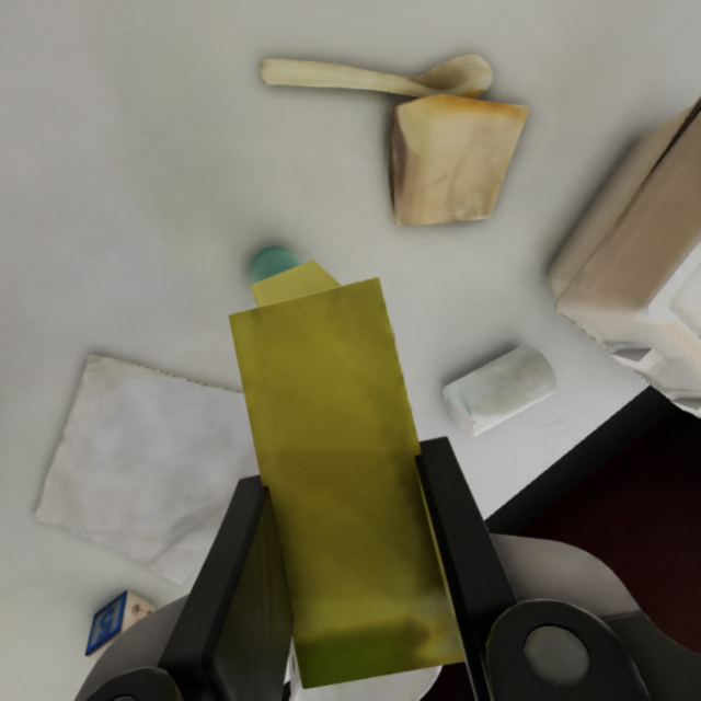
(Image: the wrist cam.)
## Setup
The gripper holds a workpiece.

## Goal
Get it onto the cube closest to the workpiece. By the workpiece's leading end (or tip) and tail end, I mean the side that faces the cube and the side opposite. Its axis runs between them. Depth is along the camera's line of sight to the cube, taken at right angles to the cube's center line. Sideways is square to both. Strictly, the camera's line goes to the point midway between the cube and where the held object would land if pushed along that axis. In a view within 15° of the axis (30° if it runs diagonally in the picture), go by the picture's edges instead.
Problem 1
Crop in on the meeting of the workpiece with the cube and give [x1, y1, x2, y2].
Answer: [90, 320, 470, 700]
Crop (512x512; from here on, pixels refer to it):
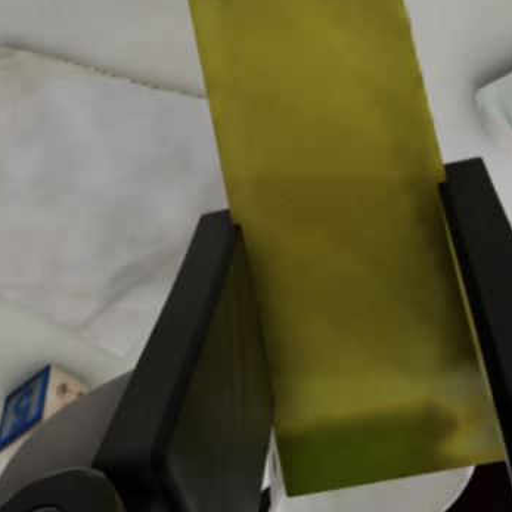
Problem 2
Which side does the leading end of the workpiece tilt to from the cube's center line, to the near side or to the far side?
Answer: far side
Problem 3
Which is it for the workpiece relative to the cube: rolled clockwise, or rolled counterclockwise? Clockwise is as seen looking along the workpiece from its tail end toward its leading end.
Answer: clockwise
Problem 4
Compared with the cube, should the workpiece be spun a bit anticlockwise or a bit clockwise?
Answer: anticlockwise
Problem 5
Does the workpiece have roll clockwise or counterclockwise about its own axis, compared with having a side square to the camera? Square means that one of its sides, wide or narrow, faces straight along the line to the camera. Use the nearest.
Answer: counterclockwise
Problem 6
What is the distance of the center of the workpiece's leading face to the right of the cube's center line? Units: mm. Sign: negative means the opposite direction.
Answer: -6.5
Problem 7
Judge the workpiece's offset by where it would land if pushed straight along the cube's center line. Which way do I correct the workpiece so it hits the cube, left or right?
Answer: right
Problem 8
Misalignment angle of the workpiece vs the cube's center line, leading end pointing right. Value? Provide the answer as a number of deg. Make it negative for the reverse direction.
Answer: +14
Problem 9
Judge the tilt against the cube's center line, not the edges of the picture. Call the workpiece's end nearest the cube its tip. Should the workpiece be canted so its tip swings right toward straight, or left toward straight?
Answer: Left
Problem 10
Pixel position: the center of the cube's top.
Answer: [353, 94]
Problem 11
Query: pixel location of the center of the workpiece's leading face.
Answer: [341, 152]
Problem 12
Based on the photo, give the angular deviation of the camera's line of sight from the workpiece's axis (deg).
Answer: 30
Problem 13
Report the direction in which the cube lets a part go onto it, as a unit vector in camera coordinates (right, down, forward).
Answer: [-0.30, -0.40, 0.87]
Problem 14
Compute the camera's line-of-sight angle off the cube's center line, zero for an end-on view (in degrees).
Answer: 34
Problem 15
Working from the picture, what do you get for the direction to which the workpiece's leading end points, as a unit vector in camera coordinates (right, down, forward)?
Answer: [0.00, -0.33, 0.94]
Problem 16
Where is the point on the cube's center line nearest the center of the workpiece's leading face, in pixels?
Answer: [384, 143]
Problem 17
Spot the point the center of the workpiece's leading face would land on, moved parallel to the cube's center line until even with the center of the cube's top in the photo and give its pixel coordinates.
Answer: [315, 101]
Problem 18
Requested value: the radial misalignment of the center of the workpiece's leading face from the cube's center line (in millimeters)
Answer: 7.1
